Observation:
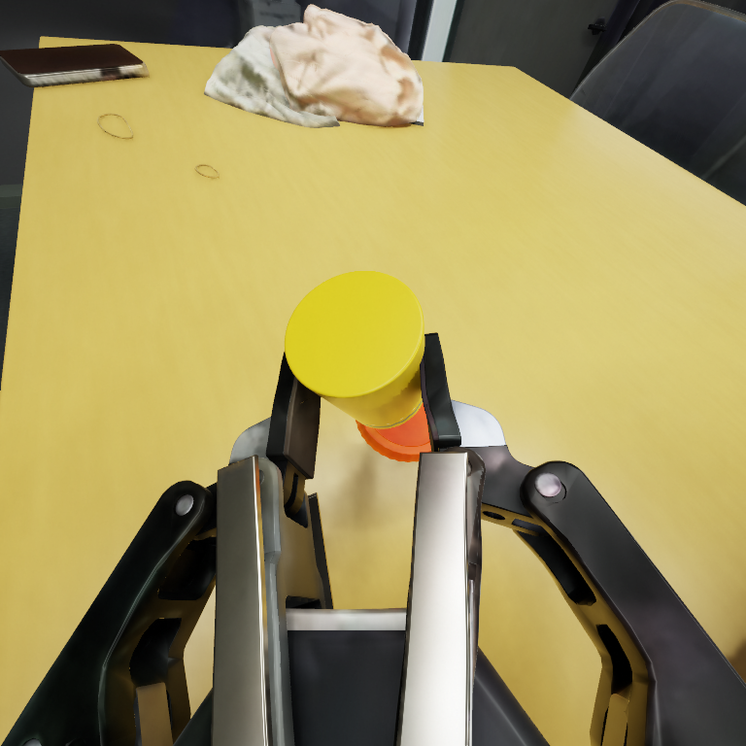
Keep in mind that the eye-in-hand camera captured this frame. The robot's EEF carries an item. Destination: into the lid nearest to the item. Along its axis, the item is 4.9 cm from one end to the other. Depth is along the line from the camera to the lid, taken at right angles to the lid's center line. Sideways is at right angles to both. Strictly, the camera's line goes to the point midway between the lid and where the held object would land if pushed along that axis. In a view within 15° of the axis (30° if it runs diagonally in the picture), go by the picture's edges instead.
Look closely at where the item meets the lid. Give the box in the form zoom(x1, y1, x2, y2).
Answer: zoom(260, 250, 550, 540)
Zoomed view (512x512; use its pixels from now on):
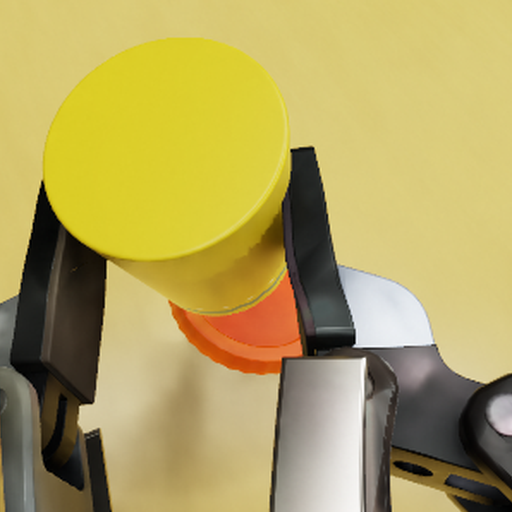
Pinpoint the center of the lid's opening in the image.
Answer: (258, 280)
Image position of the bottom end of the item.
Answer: (219, 244)
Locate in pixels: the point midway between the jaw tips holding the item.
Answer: (187, 186)
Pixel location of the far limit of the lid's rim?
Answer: (277, 228)
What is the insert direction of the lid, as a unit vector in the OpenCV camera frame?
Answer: [-0.15, 0.57, 0.81]
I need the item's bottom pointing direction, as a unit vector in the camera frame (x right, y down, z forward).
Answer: [0.23, 0.39, 0.89]
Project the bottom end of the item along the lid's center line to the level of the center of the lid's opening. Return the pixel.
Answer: (200, 300)
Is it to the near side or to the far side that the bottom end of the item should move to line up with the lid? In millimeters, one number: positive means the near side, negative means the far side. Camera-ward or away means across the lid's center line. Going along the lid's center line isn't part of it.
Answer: -12.7
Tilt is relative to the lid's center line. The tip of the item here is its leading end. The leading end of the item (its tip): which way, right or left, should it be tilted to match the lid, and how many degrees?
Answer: Left, 16°
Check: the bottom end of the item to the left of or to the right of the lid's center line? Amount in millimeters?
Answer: 12.6 mm left
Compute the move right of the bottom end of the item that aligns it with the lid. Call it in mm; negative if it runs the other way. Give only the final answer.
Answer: 12.6
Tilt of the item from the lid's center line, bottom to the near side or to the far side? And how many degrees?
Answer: 19° to the far side
